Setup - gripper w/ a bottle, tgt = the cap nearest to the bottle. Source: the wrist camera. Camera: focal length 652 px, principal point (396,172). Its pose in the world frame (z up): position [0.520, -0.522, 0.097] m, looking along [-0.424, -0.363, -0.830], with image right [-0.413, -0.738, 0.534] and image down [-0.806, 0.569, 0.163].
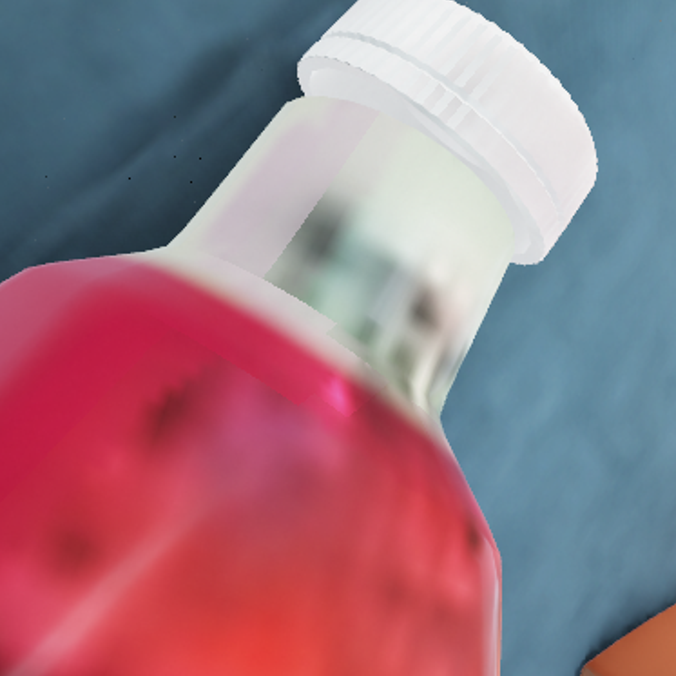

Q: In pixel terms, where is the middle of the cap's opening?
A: (415,166)

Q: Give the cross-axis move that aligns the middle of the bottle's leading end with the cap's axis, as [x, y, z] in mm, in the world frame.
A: [-1.4, -0.3, -1.7]

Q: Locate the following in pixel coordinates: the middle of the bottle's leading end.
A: (392,189)

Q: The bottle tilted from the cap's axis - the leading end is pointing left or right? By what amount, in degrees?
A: left, 7°

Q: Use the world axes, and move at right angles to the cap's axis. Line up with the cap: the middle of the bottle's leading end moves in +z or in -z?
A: -z

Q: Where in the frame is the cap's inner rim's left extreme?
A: (309,78)

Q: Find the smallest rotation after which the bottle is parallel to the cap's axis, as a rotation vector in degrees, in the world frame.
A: [-11, -3, -1]

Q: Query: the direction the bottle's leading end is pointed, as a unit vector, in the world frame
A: [0.24, -0.95, -0.20]

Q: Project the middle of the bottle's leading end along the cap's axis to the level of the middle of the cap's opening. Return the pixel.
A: (416,161)

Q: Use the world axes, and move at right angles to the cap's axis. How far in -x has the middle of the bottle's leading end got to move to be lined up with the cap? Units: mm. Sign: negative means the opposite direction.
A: 1.4

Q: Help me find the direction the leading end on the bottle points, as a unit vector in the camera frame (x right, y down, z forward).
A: [0.49, -0.77, 0.41]

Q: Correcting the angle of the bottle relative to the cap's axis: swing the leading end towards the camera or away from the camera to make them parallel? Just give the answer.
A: towards

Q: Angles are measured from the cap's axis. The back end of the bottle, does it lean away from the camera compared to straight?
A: No

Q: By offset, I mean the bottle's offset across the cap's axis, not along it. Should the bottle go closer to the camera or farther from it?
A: Farther

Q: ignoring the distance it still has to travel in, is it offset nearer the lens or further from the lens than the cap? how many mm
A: nearer the lens, 2.2 mm
